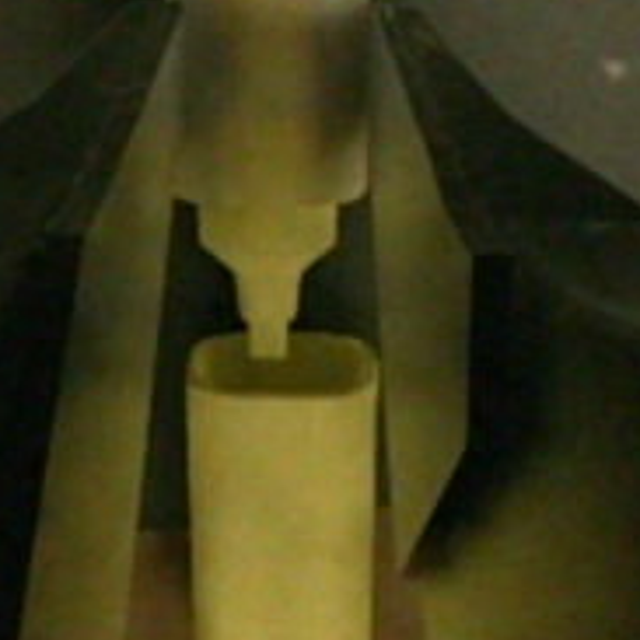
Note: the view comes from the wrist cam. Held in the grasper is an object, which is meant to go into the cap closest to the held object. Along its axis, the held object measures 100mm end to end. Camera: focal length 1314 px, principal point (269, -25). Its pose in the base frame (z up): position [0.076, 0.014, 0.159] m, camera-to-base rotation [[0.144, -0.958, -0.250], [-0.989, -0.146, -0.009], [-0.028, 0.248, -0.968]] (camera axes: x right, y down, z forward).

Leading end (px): (267, 355)
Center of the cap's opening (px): (281, 363)
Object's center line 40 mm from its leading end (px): (267, 44)
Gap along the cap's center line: 2.2 mm
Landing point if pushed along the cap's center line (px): (267, 371)
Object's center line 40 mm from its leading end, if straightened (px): (265, 47)
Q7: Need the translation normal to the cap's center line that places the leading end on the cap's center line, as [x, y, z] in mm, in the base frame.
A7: [0.3, -1.7, -1.7]
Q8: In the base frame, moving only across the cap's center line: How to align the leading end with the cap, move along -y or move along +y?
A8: -y
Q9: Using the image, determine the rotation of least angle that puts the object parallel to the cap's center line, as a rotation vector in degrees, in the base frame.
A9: [0, -2, 0]
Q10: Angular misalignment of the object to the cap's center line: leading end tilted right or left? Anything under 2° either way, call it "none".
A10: none
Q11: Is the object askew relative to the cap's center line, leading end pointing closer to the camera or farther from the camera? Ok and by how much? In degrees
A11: Closer, 2°
